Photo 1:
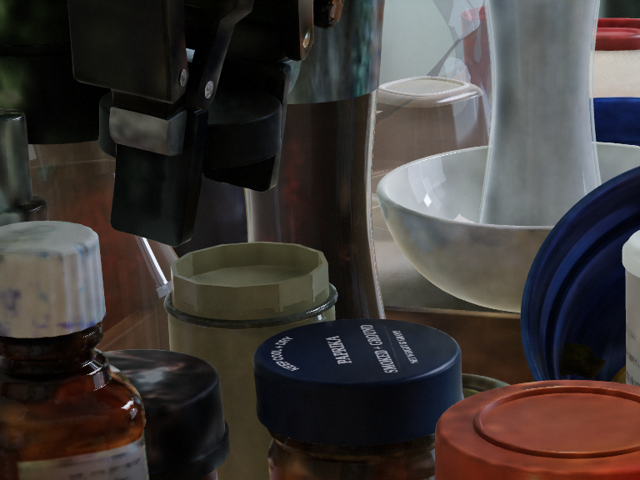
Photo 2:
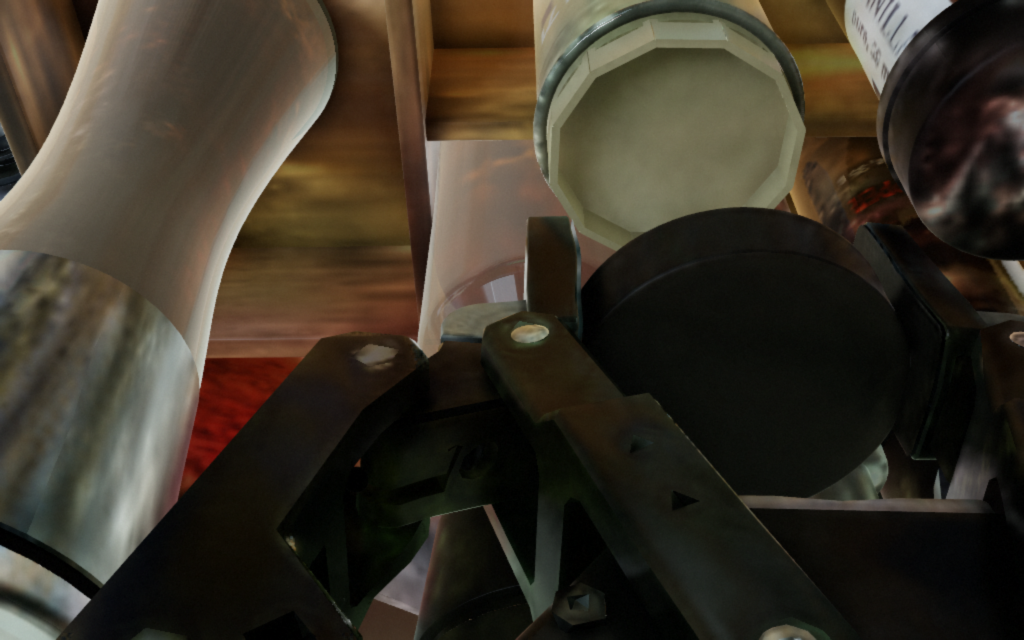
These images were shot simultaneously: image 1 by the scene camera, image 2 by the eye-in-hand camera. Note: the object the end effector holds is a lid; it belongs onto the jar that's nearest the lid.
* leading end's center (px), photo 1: (189, 144)
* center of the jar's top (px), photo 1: (249, 263)
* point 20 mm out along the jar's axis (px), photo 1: (245, 193)
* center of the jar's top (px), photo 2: (675, 157)
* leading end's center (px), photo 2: (722, 349)
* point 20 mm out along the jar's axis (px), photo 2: (690, 222)
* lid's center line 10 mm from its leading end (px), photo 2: (734, 390)
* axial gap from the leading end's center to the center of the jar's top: 34.3 mm
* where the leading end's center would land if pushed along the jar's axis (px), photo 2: (691, 224)
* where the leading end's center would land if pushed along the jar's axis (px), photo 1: (197, 264)

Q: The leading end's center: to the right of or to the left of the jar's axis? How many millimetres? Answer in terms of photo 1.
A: left, 14.4 mm

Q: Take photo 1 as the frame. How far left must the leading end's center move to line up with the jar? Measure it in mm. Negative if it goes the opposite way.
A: -14.4

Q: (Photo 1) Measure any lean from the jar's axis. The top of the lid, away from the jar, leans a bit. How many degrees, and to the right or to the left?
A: 4° to the right

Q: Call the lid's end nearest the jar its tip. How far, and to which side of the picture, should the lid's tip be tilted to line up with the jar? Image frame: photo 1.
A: 4° to the right

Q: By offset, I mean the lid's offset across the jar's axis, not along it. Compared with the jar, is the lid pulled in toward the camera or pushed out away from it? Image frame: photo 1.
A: Pushed out

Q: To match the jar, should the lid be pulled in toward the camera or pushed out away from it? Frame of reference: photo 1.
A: Pulled in

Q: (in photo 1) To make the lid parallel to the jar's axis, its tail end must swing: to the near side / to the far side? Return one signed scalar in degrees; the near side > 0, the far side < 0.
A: -2

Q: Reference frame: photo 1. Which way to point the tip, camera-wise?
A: Toward the camera.

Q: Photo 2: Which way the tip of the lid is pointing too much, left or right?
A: It points too much to the left.
